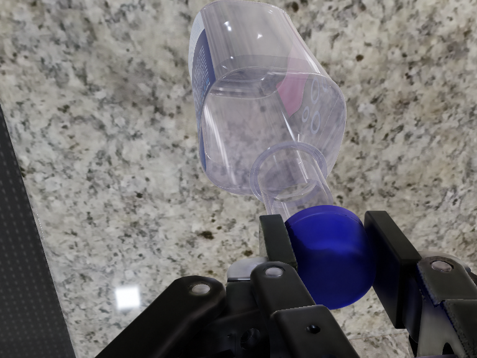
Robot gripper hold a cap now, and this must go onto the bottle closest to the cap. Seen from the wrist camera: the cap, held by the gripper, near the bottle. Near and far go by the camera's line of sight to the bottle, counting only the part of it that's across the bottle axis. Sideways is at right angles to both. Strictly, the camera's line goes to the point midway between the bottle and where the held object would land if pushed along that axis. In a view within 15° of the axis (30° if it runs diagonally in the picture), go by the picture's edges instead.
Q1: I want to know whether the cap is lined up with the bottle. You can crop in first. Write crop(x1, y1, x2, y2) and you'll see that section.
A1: crop(240, 120, 430, 310)
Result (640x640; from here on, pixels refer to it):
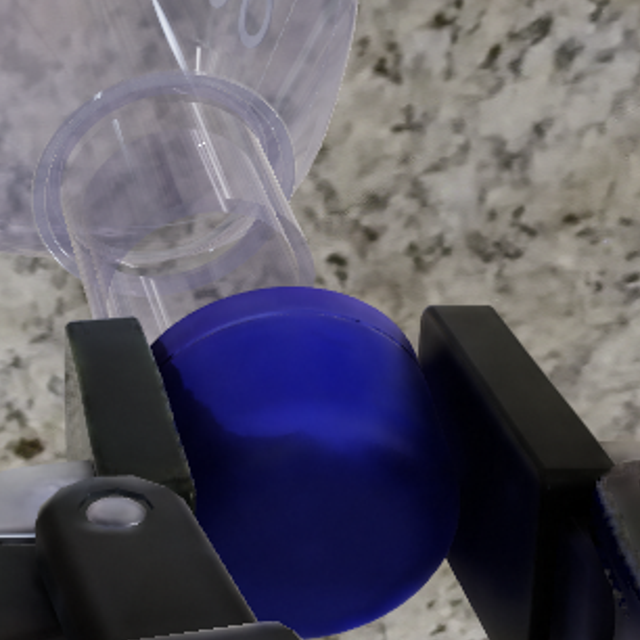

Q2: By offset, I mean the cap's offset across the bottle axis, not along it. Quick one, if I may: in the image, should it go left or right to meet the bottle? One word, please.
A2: left

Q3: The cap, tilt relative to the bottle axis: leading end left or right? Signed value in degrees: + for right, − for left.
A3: 4.3

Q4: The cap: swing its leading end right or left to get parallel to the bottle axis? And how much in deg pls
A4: left, 4.3°

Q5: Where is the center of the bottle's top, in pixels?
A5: (203, 292)

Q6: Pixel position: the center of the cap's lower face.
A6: (270, 403)

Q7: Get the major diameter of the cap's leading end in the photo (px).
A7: 304 px

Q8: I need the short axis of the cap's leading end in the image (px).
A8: 221 px

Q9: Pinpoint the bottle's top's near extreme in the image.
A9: (169, 206)

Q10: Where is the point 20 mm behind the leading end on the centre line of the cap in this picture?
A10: (310, 549)

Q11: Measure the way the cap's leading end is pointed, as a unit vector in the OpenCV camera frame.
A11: [-0.05, -0.57, 0.82]

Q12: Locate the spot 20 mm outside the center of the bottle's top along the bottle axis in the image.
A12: (248, 411)

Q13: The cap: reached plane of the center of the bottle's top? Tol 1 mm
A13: no

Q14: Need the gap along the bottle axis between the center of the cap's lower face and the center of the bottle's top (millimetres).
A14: 19.6 mm

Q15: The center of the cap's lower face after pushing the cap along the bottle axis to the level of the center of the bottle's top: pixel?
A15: (224, 288)

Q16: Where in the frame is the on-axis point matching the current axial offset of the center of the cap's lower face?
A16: (247, 408)
